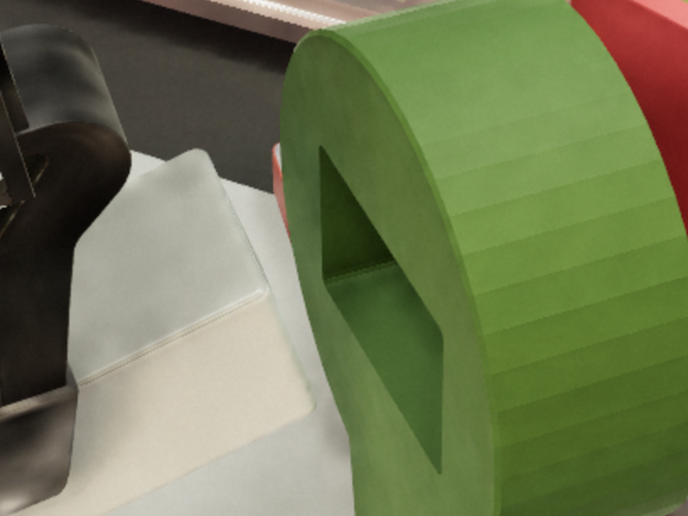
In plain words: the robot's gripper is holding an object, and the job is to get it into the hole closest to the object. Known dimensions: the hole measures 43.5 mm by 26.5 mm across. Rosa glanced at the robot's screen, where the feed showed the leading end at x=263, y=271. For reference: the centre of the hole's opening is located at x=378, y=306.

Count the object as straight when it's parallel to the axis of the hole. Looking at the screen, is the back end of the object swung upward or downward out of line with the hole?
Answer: downward
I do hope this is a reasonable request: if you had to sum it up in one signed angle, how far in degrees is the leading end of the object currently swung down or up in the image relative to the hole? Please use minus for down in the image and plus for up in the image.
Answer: +10.0°
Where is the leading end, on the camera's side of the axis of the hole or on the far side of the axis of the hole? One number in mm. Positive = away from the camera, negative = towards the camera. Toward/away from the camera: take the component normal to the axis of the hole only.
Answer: 8
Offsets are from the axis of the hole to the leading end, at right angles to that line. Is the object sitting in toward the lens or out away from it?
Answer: out
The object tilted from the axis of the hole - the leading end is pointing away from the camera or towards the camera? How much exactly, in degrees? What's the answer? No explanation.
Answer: 14.8° towards
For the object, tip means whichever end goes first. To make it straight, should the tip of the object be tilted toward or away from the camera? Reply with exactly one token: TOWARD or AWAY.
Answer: AWAY
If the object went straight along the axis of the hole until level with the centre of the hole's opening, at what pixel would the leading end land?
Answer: x=346, y=249
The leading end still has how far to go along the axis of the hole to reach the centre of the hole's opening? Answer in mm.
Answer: 12 mm
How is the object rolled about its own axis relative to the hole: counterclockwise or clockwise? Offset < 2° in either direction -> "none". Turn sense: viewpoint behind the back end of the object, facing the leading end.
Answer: Counterclockwise
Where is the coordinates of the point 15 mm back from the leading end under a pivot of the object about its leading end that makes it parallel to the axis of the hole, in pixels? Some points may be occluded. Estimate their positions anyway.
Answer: x=160, y=300
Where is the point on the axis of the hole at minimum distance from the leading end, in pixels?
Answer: x=294, y=330
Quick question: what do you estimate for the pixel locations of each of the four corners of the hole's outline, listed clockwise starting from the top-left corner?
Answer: x=318, y=140, x=443, y=333, x=441, y=479, x=322, y=283
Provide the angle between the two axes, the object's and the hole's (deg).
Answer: 17.8
